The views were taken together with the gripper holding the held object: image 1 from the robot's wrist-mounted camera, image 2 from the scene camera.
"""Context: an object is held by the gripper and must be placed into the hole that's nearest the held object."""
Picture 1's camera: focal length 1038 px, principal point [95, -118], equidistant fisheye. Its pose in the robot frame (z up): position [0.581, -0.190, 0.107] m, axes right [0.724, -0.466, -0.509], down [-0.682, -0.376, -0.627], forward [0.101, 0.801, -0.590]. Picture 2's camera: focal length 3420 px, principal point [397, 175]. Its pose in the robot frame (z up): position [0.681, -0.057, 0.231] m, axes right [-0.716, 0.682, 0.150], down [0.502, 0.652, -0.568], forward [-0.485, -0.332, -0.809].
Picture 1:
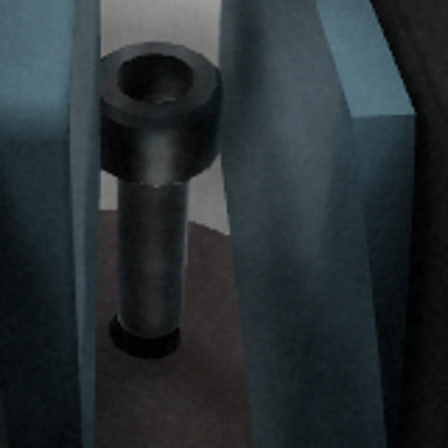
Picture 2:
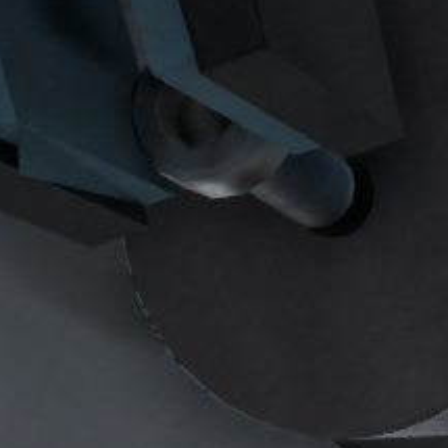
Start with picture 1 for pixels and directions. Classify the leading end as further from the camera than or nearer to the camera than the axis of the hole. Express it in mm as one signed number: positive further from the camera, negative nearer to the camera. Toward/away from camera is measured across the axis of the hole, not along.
0

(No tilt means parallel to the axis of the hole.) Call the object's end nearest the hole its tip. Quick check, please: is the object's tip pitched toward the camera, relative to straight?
No

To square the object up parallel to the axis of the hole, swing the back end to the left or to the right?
Right

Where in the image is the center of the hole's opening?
[144, 333]

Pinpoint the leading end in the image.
[149, 316]

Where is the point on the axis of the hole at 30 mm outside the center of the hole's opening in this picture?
[217, 35]

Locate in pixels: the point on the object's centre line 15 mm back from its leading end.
[153, 192]

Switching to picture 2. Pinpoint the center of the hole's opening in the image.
[333, 194]

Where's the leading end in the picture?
[319, 190]

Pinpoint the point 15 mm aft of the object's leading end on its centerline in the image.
[251, 143]

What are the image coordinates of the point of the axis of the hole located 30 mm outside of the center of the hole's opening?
[138, 171]

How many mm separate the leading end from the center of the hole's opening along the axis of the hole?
2 mm

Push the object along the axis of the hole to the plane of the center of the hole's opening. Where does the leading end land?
[332, 192]

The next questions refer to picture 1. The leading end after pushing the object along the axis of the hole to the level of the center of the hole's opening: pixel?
[145, 334]

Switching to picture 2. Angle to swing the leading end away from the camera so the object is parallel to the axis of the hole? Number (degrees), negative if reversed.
-6

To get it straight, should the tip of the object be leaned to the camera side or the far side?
Lean it 6° to the camera side.
